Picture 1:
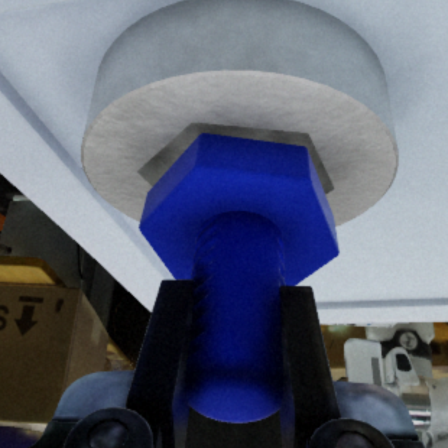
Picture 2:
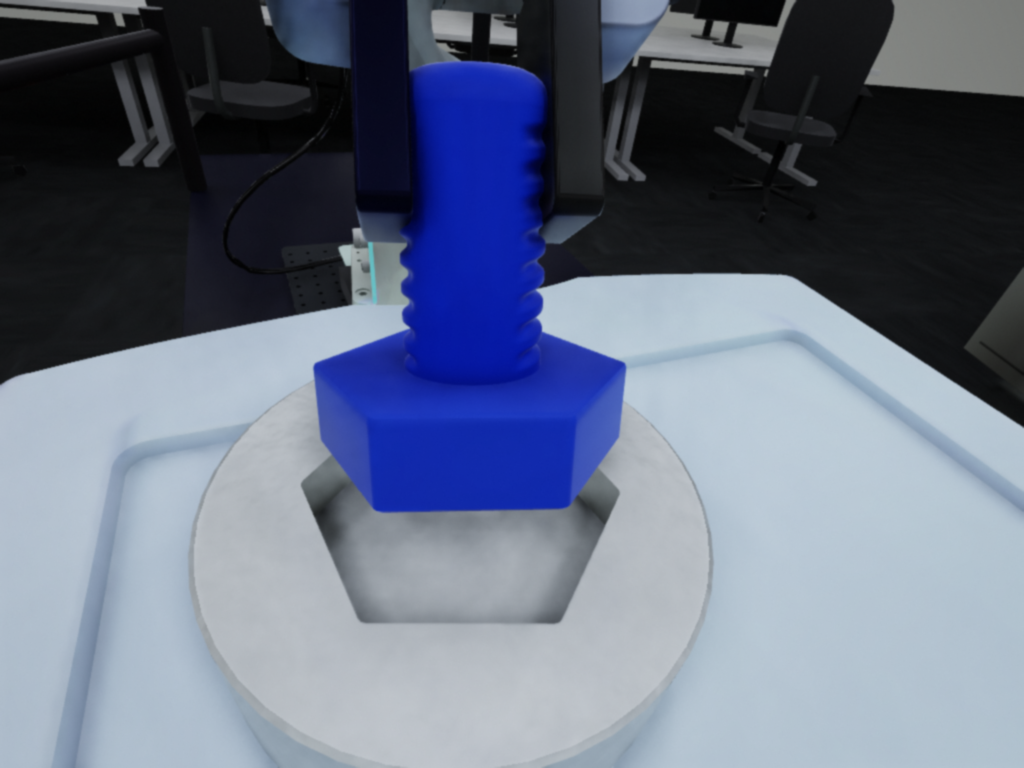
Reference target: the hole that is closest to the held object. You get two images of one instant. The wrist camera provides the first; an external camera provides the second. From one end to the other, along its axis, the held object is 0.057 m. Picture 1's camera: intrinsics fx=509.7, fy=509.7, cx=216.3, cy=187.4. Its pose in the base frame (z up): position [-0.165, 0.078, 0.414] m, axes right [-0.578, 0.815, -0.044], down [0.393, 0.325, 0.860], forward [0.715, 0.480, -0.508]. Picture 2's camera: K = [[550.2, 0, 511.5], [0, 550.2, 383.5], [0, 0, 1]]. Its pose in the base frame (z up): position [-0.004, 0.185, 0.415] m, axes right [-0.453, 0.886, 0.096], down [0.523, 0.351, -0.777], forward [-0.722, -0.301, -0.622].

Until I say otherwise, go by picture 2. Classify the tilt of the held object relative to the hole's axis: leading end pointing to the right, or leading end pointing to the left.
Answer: Right
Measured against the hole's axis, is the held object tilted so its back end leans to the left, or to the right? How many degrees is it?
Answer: Left, 4°
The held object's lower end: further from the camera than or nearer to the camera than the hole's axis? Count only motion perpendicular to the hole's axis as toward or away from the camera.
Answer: Further
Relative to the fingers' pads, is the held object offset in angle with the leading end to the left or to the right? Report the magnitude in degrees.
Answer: Right, 1°
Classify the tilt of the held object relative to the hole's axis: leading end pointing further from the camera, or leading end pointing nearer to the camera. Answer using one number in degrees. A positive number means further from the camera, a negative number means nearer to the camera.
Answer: -18
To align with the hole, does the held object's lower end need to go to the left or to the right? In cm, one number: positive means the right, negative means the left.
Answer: -0.08
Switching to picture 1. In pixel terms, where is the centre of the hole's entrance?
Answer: (237, 180)
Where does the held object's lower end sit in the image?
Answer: (240, 205)
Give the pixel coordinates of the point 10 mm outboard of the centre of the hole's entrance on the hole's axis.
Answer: (236, 211)
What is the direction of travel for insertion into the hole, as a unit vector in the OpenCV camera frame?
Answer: [0.04, -0.86, 0.51]
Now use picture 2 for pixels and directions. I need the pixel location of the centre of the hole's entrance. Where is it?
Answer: (464, 487)
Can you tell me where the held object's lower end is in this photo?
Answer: (472, 439)
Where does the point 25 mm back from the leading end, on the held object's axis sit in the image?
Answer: (472, 297)
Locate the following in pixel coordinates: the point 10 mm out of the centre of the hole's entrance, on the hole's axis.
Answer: (467, 448)
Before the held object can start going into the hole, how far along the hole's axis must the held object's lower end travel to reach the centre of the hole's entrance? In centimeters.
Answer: 0.95 cm
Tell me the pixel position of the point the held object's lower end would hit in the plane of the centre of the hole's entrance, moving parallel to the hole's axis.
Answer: (470, 475)
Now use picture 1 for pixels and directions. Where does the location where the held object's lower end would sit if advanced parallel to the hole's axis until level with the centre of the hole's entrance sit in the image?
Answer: (241, 175)
